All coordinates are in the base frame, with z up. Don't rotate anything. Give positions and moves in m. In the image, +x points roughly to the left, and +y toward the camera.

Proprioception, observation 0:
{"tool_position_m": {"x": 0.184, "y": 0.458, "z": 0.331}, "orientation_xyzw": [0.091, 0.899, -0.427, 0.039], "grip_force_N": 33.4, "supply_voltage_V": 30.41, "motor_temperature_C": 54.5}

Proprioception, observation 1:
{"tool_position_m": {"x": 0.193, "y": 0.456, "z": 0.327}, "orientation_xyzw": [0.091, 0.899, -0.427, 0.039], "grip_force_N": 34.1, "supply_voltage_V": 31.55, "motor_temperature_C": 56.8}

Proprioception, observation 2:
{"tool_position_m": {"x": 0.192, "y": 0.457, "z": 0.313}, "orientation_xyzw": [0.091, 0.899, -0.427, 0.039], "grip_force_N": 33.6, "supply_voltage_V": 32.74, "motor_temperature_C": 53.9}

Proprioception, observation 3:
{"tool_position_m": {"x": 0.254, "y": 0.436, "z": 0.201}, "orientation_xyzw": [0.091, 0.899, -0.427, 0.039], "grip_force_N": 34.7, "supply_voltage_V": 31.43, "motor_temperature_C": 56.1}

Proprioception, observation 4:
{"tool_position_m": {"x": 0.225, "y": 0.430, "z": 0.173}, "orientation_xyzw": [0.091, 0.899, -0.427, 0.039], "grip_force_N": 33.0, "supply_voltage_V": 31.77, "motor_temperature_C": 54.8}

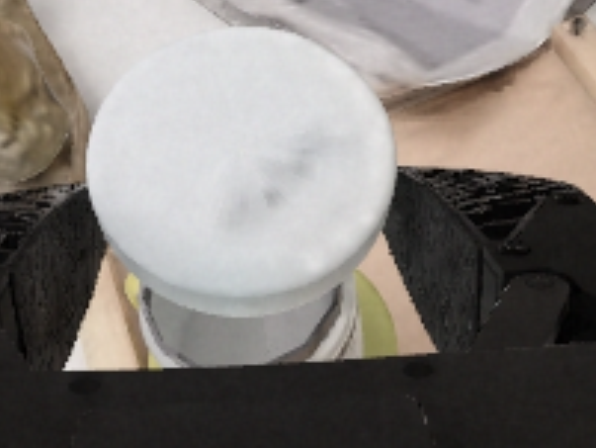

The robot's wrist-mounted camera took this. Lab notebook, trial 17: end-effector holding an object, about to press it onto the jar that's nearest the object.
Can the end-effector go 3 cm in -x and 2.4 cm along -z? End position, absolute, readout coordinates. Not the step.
{"x": 0.195, "y": 0.430, "z": 0.149}

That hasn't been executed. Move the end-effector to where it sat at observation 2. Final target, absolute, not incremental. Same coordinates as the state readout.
{"x": 0.192, "y": 0.457, "z": 0.313}

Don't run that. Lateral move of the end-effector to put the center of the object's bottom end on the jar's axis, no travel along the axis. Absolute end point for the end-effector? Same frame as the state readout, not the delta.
{"x": 0.234, "y": 0.426, "z": 0.173}
